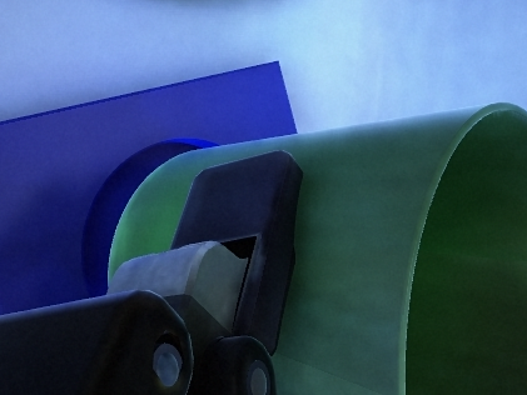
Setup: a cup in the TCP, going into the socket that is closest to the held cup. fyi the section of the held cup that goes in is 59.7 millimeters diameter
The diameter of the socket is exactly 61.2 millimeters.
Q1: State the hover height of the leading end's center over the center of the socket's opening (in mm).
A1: 17 mm

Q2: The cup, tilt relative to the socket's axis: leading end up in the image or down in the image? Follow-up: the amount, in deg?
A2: Up, 2°

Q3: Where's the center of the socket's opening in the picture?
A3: [188, 242]

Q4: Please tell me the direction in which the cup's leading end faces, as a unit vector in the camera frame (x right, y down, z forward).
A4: [-0.75, 0.03, 0.66]

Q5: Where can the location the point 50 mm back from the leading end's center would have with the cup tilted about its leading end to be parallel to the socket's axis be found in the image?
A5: [299, 273]

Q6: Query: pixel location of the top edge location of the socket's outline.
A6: [205, 139]

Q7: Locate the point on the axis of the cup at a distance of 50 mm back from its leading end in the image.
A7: [354, 287]

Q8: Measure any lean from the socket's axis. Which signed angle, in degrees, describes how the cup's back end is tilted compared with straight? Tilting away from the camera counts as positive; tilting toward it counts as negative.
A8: +19°

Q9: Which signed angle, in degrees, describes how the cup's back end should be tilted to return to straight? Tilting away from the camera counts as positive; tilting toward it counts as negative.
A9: -19°

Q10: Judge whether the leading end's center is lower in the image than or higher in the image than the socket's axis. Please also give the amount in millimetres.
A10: Lower, 3 mm

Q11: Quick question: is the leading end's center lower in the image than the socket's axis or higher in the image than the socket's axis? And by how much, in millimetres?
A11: Lower, 3 mm

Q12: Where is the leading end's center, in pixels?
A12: [196, 257]

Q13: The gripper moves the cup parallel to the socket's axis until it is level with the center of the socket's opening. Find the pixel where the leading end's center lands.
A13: [171, 253]

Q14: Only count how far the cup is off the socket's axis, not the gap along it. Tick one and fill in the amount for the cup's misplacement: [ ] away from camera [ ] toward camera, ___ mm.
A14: Toward camera, 4 mm

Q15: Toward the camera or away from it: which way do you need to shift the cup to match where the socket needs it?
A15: Away
